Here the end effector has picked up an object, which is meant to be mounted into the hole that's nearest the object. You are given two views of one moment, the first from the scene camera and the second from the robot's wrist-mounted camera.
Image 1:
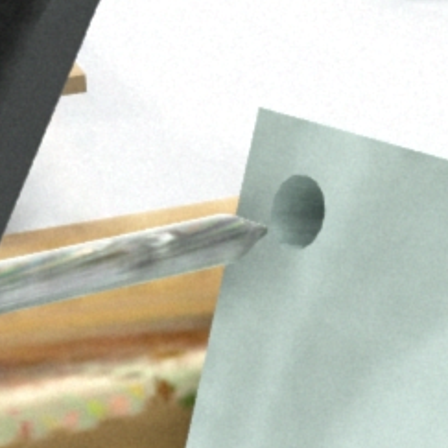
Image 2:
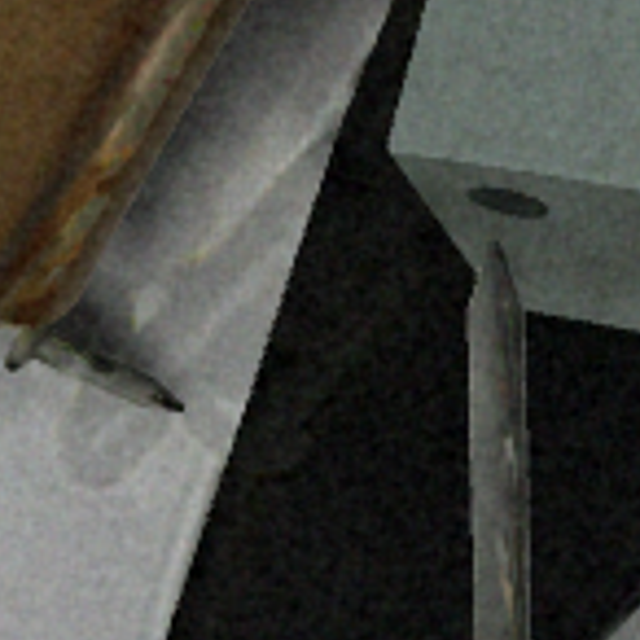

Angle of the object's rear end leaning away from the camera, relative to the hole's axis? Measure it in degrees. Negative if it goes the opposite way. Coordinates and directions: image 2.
7
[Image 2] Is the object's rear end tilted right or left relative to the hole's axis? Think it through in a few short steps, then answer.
Leading end at x=494, y=240
20 mm back along its center line: x=500, y=518
If it were straight, that would be at x=428, y=509
The difference has a component of 72.7 px right
At about 14.12 px/mm, that's 72.7 / 14.12 = 5.1 mm
Its rear end leans asin(5.1 / 20) = 15° that way, so its leading end points left
Answer: Right
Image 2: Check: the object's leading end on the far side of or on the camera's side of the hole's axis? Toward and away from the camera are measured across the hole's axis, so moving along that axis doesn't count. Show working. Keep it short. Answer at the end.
Image 2: leading end at x=494, y=240, hole at x=508, y=202
Image 1: leading end at x=263, y=230, hole at x=297, y=212
Let g be the gap along the axis, d the offset away from image 2's camera, and s the offset to the right in image 2
s ≈ -0.3 mm
In image 2 it looks 2.9 mm out along the axis: 0.96 g + 0.29 d = 2.9
In image 1 it looks 1.8 mm across the axis (down is positive): 0.93 d + 0.36 s = 1.8
Solving: g = 2.4 mm, d = 2.1 mm
Answer: Far side
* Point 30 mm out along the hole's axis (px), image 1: x=21, y=173
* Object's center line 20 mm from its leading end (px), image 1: x=115, y=262
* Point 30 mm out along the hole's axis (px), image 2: x=408, y=615
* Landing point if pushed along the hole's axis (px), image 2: x=501, y=209
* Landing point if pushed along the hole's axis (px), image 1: x=285, y=233
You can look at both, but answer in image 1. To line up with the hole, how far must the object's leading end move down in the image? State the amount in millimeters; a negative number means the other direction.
-1.8
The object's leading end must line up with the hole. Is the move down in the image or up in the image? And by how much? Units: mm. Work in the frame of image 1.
1.8 mm up
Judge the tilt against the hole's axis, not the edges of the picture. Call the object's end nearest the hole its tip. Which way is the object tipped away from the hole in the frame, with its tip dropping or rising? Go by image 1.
rising
